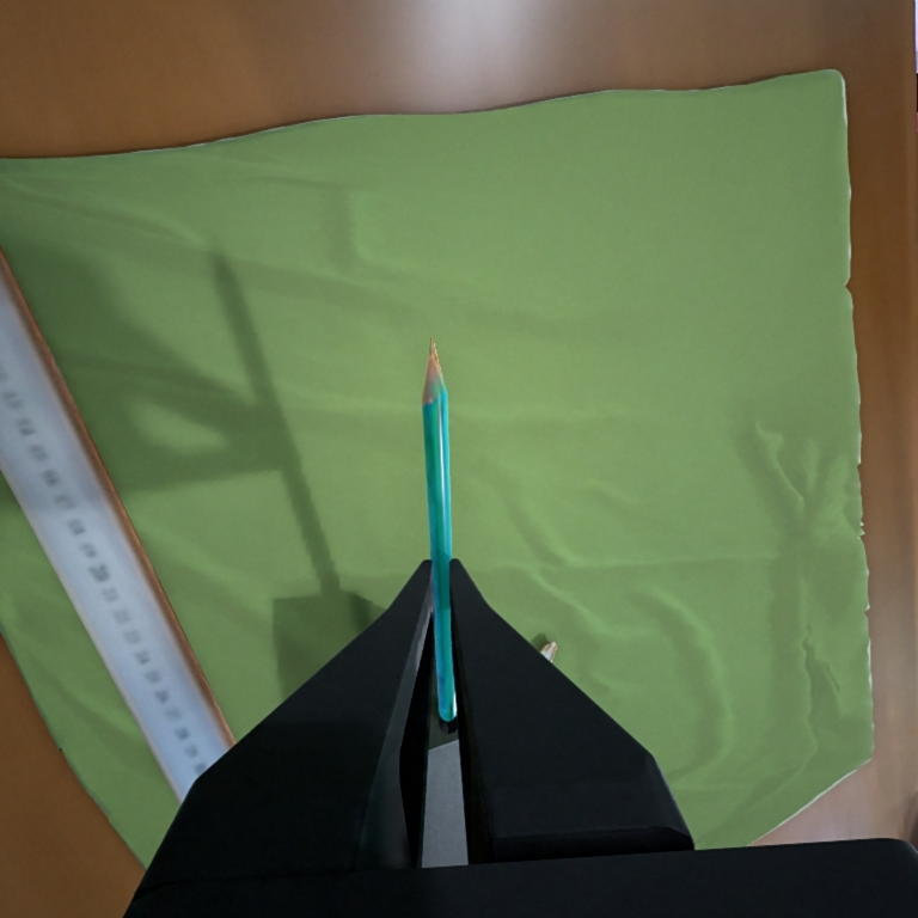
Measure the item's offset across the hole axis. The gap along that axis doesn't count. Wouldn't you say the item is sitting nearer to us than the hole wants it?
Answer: No

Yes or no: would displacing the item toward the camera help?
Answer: Yes

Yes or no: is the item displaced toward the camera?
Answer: No

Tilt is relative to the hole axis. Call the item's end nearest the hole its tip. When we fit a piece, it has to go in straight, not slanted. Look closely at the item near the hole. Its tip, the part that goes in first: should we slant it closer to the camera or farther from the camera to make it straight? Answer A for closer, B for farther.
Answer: A

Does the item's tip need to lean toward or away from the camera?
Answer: It needs to lean toward the camera.

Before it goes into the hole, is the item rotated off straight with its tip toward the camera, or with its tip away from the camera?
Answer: It's rotated with its tip away from the camera.
